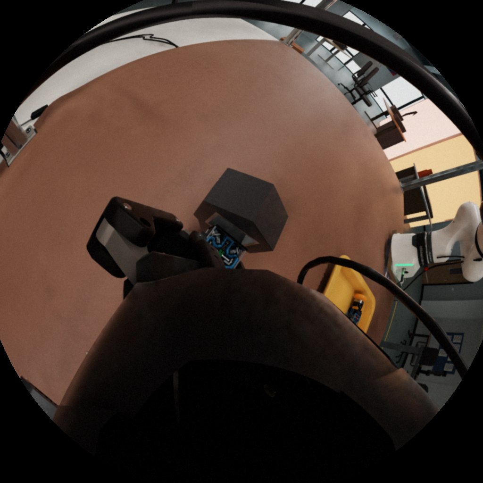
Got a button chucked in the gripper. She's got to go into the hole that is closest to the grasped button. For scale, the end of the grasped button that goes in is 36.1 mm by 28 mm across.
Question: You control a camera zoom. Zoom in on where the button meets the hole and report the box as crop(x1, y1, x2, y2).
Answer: crop(190, 180, 300, 290)
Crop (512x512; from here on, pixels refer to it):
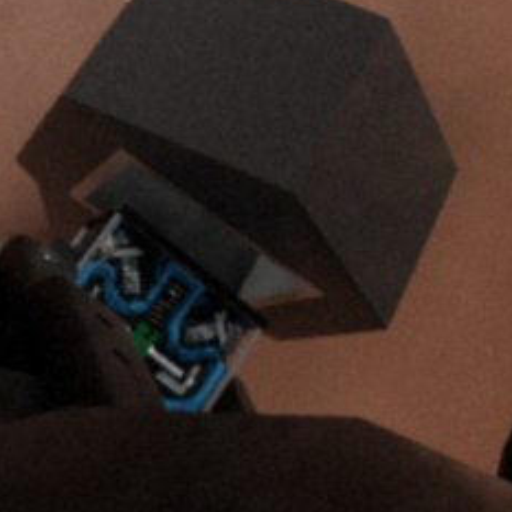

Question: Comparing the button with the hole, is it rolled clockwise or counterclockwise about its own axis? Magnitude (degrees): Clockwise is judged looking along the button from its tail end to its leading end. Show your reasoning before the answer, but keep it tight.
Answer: Across its leading end, its midline runs from (104, 211) to (239, 321)
Matched to the hole, that would run from (104, 212) to (240, 321)
So it's rolled about 1° clockwise
Answer: clockwise, 1 degree

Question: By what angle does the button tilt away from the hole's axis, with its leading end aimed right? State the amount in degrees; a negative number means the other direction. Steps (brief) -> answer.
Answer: Leading end at (173, 268)
10 mm back along its center line: (145, 308)
If it were straight, that would be at (149, 310)
The difference has a component of 4.8 px left
At about 5.07 px/mm, that's 4.8 / 5.07 = 0.9 mm
Its tail end leans asin(0.9 / 10) = 5° that way, so its leading end points right
Answer: +5

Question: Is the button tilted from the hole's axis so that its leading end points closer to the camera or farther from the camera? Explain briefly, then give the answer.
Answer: Leading end at (173, 268)
10 mm back along its center line: (145, 308)
If it were straight, that would be at (149, 310)
The difference has a component of 0.6 px farther from the camera
At about 1.23 px/mm, that's 0.6 / 1.23 = 0.5 mm
Its tail end leans asin(0.5 / 10) = 3° that way, so its leading end points closer to the camera
Answer: closer

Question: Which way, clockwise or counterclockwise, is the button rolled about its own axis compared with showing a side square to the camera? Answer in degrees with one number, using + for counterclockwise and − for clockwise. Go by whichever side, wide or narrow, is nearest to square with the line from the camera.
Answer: -14

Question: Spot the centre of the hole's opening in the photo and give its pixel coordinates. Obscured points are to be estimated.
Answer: (188, 240)

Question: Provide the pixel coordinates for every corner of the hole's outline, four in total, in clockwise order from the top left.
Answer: (82, 199), (130, 161), (307, 287), (233, 303)

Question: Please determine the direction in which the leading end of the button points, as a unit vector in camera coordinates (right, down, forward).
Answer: [0.54, -0.79, 0.28]

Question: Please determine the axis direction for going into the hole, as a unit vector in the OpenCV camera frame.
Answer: [0.45, -0.83, 0.32]

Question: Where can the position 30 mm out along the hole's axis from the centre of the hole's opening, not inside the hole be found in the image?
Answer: (113, 370)

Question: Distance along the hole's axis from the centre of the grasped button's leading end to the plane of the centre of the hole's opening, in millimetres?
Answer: 5.5 mm

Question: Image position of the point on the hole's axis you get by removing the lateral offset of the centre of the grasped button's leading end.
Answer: (174, 263)

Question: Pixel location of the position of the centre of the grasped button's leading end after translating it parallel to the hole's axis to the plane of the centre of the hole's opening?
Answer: (186, 245)
